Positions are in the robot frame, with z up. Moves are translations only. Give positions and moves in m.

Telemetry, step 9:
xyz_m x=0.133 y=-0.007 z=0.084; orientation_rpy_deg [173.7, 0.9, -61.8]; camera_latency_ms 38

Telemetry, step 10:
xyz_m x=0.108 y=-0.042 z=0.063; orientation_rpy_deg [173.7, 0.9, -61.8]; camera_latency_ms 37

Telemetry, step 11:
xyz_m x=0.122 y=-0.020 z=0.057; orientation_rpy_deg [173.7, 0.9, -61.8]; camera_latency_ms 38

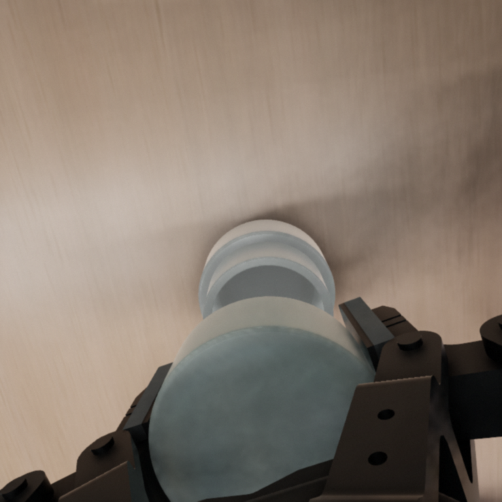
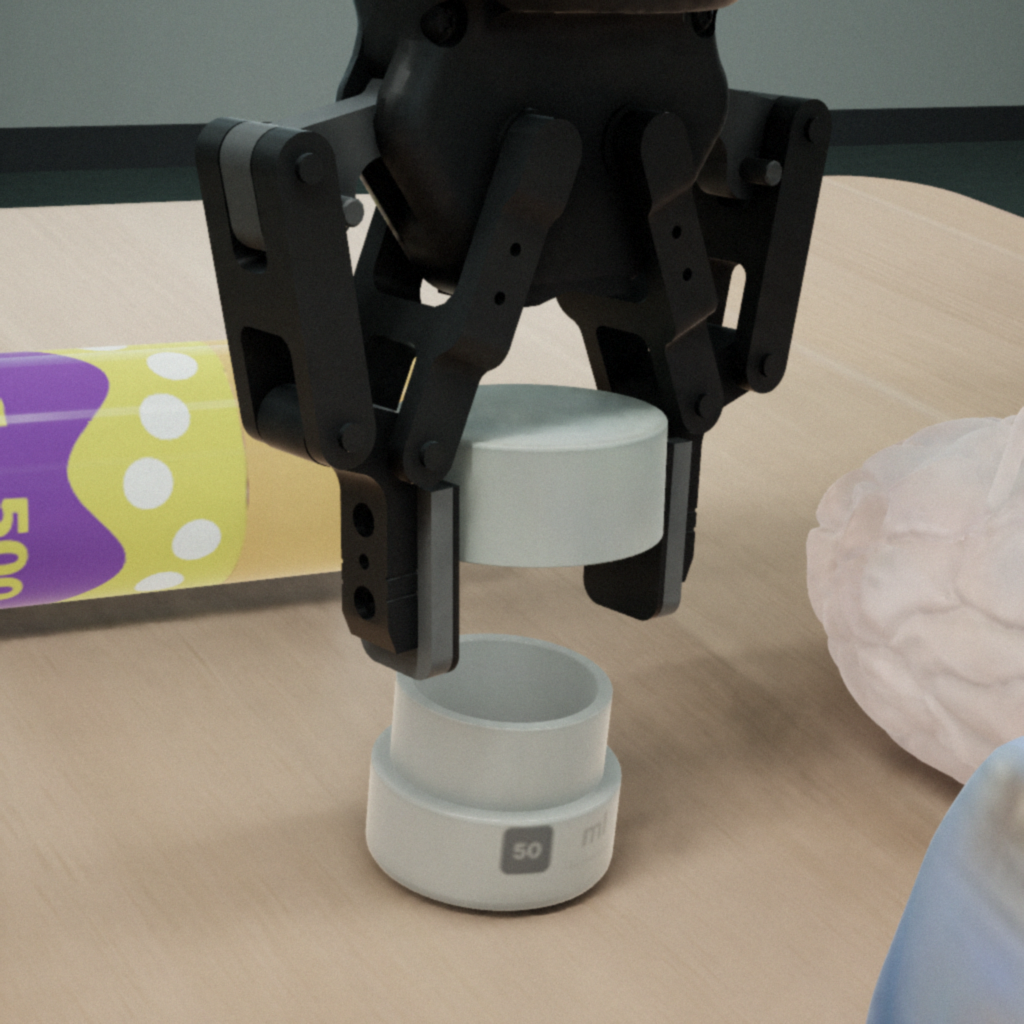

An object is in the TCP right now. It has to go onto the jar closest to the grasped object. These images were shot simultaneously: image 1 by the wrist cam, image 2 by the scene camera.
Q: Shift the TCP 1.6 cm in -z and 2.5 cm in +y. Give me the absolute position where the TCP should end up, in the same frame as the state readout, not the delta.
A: x=0.122 y=0.005 z=0.041
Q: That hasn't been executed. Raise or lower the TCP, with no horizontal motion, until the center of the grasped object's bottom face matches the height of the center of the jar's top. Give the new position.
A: x=0.122 y=-0.020 z=0.022
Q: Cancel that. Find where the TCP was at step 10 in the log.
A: x=0.108 y=-0.042 z=0.063
